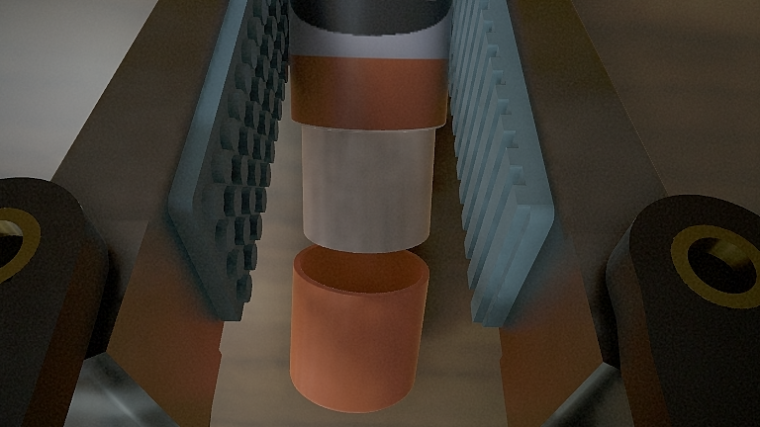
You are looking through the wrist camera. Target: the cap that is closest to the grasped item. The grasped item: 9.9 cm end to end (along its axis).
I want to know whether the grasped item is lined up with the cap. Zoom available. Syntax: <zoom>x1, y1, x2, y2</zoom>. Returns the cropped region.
<zoom>200, 7, 620, 427</zoom>
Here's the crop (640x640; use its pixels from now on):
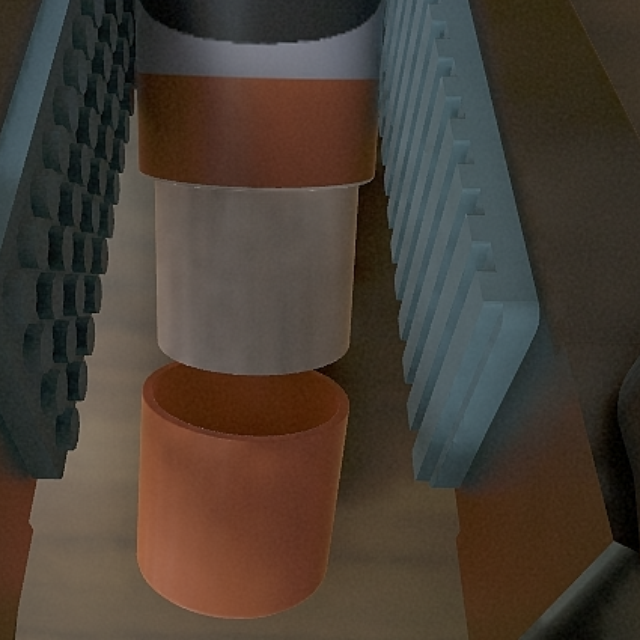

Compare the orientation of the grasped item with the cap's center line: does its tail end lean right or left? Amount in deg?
4 degrees left

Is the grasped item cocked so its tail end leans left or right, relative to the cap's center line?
Left

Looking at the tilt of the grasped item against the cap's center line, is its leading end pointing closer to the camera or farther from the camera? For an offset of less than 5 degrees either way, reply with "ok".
ok

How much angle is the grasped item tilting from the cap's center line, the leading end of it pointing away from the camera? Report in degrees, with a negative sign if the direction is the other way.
-1

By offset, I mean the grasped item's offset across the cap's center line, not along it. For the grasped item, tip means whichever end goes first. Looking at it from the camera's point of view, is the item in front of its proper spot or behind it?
front

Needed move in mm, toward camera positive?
-2.5 mm

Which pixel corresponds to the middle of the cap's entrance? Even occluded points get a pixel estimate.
(246, 392)

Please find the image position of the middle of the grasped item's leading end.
(253, 340)

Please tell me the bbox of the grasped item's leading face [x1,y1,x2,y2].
[158, 311, 349, 375]

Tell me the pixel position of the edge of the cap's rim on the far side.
(249, 357)

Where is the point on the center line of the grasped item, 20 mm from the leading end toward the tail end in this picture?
(257, 172)

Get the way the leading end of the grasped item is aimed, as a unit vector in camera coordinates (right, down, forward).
[-0.03, 0.95, 0.30]

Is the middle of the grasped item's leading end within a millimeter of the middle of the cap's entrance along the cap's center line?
No

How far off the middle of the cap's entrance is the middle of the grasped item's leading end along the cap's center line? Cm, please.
0.80 cm

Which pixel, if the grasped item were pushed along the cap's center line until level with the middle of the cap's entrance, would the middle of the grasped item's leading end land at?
(248, 400)
